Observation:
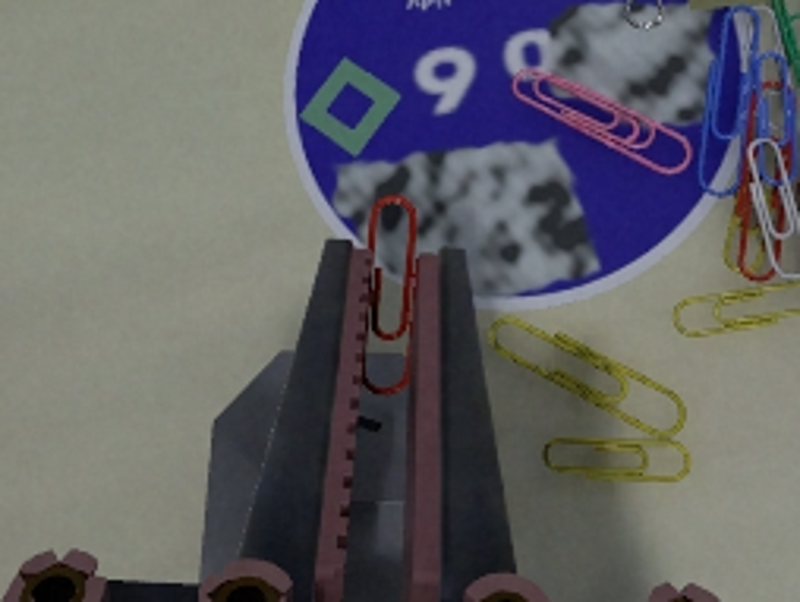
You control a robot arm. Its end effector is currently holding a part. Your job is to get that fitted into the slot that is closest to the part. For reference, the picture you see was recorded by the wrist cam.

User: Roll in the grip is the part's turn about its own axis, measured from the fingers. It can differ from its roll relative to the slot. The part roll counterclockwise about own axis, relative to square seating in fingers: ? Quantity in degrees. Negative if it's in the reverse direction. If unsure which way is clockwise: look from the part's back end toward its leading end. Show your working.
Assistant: Across its leading end, its midline runs from (363, 394) to (403, 396)
Square in the fingers, that would run from (363, 393) to (403, 396)
So it's rolled about 2° counterclockwise
=> 2
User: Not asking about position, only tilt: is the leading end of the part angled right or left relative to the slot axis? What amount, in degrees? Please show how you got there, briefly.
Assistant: Leading end at (383, 395)
30 mm back along its center line: (398, 217)
If it were straight, that would be at (408, 230)
The difference has a component of 11.5 px left
At about 6.43 px/mm, that's 11.5 / 6.43 = 1.8 mm
Its back end leans asin(1.8 / 30) = 3° that way, so its leading end points right
=> right, 3°
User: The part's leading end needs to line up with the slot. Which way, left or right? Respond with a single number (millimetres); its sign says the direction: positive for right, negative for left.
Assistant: -4.6
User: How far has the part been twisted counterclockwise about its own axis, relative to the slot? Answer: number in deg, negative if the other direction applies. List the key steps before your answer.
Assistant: Across its leading end, its midline runs from (363, 394) to (403, 396)
Matched to the slot, that would run from (364, 390) to (402, 399)
So it's rolled about 22° counterclockwise
=> 22
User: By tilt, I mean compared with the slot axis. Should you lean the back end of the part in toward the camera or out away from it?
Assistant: toward
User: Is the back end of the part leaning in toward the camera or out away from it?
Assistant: away
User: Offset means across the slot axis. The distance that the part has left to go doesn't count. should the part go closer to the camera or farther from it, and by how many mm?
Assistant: farther from the camera, 11.5 mm
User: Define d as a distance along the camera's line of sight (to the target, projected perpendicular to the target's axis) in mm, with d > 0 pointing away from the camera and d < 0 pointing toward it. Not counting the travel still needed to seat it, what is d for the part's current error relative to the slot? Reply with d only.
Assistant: -11.5
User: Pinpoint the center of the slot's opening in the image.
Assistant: (352, 418)
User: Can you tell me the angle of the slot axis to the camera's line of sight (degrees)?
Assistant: 53°
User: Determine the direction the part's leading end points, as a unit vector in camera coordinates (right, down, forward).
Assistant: [-0.09, 0.98, 0.17]
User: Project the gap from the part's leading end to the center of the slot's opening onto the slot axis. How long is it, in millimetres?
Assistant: 14.0 mm
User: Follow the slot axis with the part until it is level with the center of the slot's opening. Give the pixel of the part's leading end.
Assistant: (372, 465)
